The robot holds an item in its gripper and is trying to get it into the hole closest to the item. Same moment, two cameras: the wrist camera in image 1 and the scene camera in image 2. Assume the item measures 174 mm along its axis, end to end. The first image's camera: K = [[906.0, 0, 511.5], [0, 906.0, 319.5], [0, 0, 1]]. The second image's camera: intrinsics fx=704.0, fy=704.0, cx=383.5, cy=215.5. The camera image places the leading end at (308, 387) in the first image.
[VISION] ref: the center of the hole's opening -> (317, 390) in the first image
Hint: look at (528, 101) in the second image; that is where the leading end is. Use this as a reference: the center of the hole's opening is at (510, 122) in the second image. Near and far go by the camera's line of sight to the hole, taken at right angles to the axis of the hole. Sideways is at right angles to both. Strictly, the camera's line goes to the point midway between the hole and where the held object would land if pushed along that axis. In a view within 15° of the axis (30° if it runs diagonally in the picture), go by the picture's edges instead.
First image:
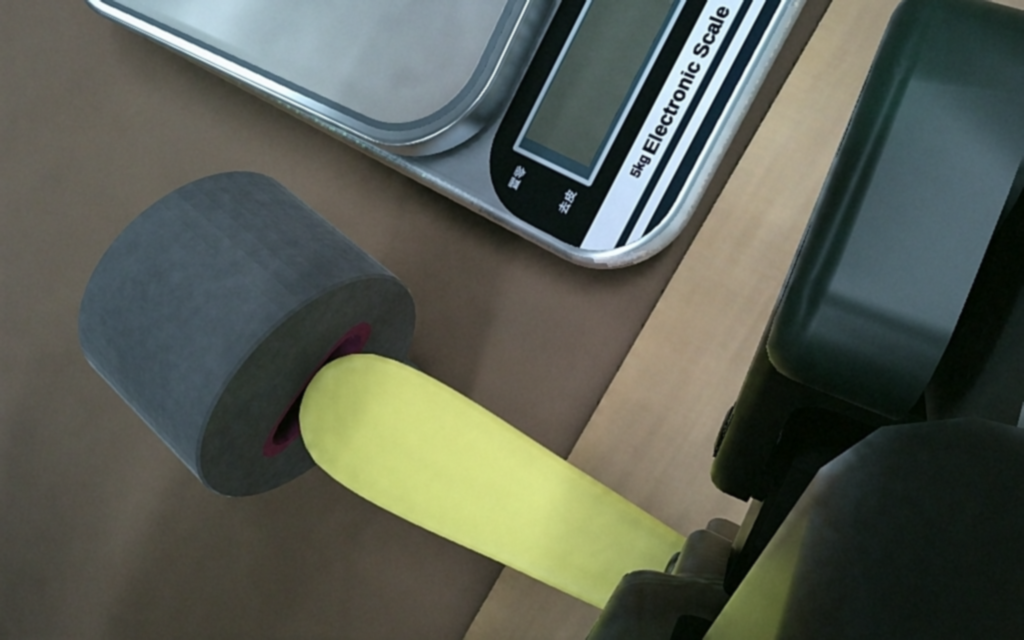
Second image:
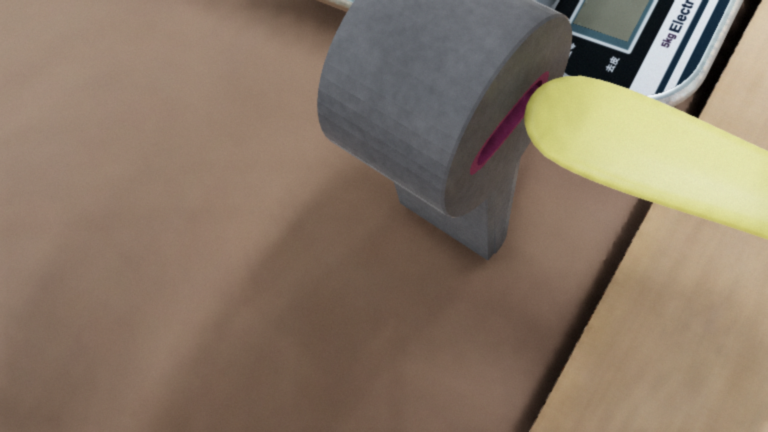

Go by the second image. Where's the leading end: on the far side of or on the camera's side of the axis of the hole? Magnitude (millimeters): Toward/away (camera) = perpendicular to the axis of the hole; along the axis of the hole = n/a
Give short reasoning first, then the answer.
The second image: leading end at (528, 101), hole at (510, 122)
The first image: leading end at (308, 387), hole at (317, 390)
Let g be the gap along the axis, d the offset away from the second image's camera, and s the offset downward in the second image
s ≈ -5.9 mm
In the second image it looks 1.1 mm out along the axis: 0.96 g + 0.28 d + 0.01 s = 1.1
In the first image it looks 0.7 mm across the axis (down is positive): -0.72 d + 0.69 s = 0.7
Solving: g = 3.1 mm, d = -6.6 mm
So: camera's side, 6.6 mm
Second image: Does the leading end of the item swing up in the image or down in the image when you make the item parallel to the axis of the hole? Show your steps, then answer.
Leading end at (528, 101)
50 mm back along its center line: (761, 194)
If it were straight, that would be at (752, 222)
The difference has a component of 30.7 px up in the image
At about 5.33 px/mm, that's 30.7 / 5.33 = 5.8 mm
Its rear end leans asin(5.8 / 50) = 7° that way, so its leading end points down in the image
So: up
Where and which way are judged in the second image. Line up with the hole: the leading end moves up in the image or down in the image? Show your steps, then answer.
Leading end at (528, 101), hole at (510, 122)
Gap along the axis ≈ 3.1 mm
Pushed straight in, it lands at (516, 94)
Its miss has a component of 27.1 px up in the image
Scale that way ≈ 4.62 px/mm
Offset = 27.1 / 4.62 = 5.9 mm
So: down
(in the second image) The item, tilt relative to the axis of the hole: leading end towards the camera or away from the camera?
towards
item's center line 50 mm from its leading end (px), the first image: (557, 526)
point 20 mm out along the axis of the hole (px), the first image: (390, 457)
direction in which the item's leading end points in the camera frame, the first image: [-0.86, -0.43, 0.28]
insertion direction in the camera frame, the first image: [-0.73, -0.57, 0.37]
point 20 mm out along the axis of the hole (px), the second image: (588, 165)
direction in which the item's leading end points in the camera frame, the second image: [-0.89, -0.41, 0.21]
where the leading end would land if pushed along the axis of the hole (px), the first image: (297, 377)
